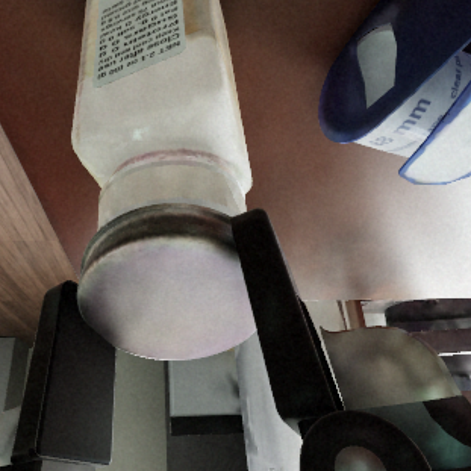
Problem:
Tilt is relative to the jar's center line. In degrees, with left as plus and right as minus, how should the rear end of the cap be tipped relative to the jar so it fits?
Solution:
-2°

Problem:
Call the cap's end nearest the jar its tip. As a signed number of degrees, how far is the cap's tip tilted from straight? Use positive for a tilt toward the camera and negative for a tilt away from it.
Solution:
-20°
